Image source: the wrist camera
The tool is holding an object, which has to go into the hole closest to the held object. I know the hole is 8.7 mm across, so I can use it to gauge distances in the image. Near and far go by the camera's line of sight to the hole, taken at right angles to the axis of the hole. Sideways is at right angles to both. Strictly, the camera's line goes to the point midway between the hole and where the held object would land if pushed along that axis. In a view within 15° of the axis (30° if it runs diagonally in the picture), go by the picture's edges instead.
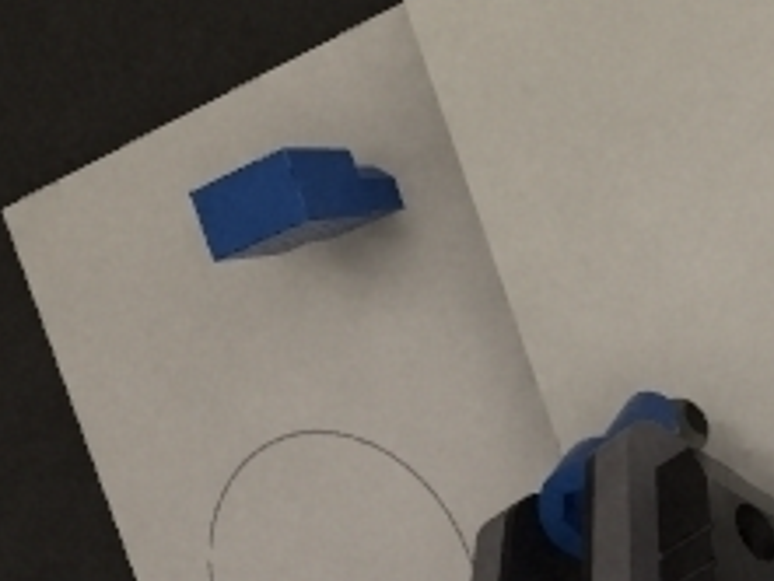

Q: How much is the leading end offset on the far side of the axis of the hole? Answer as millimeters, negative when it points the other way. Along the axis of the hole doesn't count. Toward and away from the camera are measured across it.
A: -3.6
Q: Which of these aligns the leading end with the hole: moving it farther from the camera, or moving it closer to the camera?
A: Farther
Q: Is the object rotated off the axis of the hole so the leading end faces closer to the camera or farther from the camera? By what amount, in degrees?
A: Hard to tell from this view: somewhere between 2° closer and 32° farther. A closer look or another angle would help.
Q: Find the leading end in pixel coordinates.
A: [651, 416]
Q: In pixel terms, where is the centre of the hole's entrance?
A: [679, 428]
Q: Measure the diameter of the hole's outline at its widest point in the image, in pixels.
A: 60 px
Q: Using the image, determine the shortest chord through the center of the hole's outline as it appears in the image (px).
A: 54 px
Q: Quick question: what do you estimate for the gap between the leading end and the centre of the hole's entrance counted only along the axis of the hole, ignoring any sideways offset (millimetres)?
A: 12.3 mm
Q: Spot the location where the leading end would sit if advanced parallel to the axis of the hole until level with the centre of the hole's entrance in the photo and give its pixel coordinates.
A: [687, 397]
